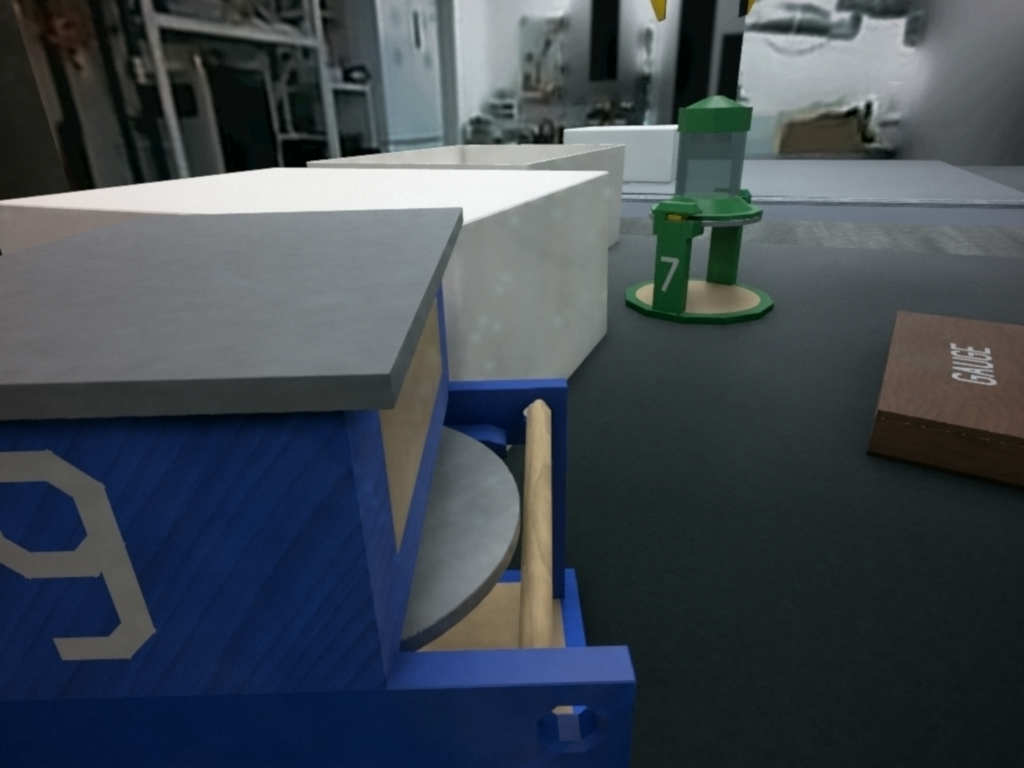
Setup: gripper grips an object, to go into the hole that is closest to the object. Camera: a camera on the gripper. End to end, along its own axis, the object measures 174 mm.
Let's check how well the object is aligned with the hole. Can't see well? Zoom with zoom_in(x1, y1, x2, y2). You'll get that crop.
zoom_in(490, 350, 610, 470)
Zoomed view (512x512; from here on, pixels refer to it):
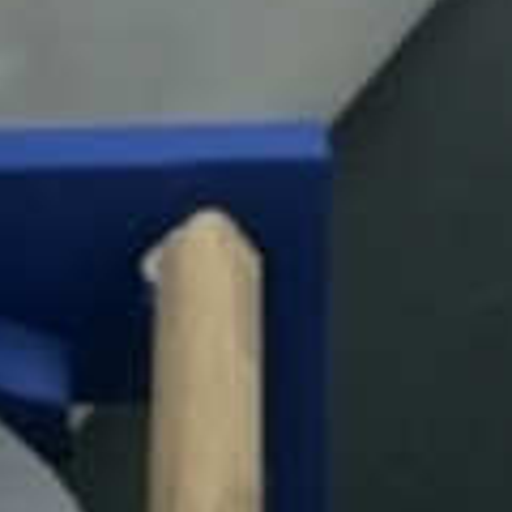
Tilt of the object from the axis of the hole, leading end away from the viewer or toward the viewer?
toward
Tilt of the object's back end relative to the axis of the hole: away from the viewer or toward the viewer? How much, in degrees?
away, 14 degrees
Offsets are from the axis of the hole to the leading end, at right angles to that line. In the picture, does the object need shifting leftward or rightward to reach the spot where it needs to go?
It needs shifting leftward.
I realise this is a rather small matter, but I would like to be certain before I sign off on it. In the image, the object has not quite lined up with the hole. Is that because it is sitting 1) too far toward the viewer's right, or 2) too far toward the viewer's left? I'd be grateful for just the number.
1
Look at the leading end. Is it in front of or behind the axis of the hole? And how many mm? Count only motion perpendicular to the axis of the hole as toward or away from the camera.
in front, 6.7 mm
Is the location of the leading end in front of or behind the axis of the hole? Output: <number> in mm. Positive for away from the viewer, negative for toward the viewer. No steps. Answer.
-6.7
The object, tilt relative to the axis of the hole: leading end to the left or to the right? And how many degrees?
right, 5 degrees
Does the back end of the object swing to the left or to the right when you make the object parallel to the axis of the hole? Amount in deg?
right, 5 degrees
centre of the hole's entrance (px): (201, 284)
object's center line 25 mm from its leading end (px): (206, 445)
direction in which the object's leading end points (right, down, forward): [0.04, -0.63, 0.78]
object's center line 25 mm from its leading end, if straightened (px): (227, 378)
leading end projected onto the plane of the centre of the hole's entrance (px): (208, 211)
